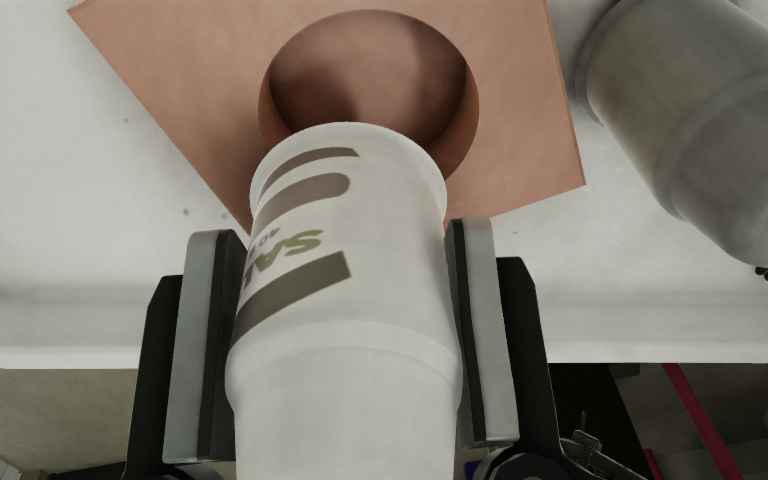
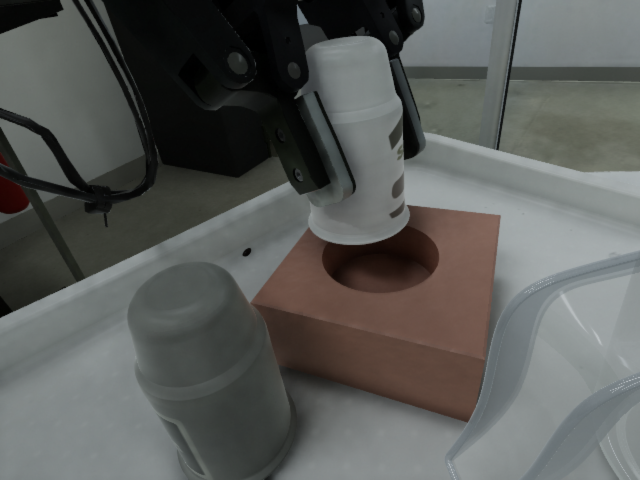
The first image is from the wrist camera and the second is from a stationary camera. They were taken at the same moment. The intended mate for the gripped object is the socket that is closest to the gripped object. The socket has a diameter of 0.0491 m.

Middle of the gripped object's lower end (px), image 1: [349, 202]
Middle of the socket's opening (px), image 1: [369, 122]
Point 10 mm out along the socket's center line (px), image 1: [370, 146]
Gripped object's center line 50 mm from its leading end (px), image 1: [347, 395]
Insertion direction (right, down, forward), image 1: [-0.04, -0.67, 0.74]
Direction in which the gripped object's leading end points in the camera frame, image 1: [-0.04, -0.69, 0.72]
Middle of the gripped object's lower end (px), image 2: [358, 219]
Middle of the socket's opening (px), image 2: [379, 253]
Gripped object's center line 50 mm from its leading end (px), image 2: [348, 106]
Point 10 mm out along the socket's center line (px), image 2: [378, 234]
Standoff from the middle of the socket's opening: 9 mm
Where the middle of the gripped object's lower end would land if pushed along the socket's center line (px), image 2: [359, 235]
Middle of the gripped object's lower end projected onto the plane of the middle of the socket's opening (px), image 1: [349, 180]

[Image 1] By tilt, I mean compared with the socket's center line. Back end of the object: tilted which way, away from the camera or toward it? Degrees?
Away from the camera, 2°

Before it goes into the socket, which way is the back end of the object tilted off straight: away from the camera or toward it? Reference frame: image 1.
The back end is tilted 2° away from the camera.

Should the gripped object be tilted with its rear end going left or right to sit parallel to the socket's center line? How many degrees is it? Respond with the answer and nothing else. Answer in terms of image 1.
0°

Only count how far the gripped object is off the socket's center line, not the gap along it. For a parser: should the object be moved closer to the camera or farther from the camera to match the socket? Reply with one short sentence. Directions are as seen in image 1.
It should be moved closer to the camera.

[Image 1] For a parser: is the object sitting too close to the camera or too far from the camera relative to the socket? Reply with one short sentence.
It is too far from the camera.
